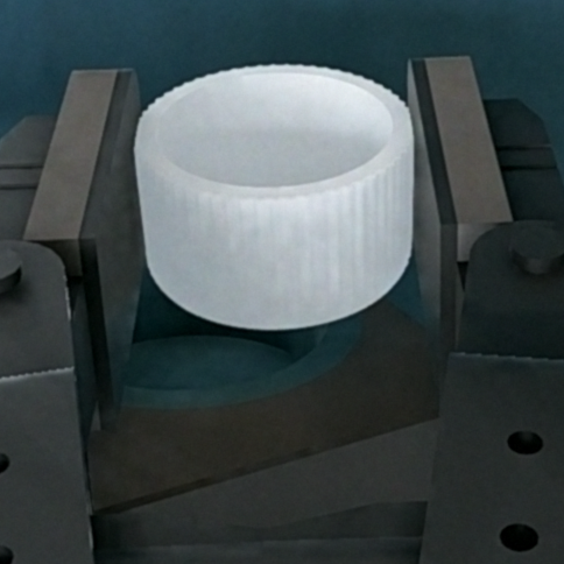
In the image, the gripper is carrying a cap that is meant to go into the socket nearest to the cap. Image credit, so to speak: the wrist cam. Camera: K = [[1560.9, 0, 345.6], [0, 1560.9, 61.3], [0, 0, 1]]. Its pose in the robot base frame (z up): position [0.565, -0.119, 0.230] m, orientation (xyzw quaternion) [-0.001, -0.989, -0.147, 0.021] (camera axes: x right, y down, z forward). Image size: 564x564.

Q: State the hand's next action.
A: Swing the cap's tail end 9.3° away from the camera, pivoting on its leading end. Shift the cap 11.0 mm left and 3.3 mm away from the camera. Then push it straight in.
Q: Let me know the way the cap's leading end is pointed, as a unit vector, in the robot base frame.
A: [-0.03, 0.99, -0.16]
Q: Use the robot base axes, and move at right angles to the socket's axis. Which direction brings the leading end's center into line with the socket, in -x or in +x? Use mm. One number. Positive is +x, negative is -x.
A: 11.2
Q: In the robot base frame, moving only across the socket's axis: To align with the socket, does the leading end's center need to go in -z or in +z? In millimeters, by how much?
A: 2.9 mm -z
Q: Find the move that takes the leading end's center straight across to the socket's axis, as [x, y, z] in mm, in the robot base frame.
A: [11.2, 0.0, -2.9]
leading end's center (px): (279, 258)
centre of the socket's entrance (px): (187, 320)
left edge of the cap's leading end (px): (148, 265)
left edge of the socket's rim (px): (44, 325)
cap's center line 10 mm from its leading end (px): (276, 184)
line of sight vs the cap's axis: 56.5°
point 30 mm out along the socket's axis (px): (180, 82)
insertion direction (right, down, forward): [-0.01, 0.96, 0.29]
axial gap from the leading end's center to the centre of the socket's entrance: 9.3 mm
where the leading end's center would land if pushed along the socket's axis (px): (280, 330)
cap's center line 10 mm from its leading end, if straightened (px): (279, 177)
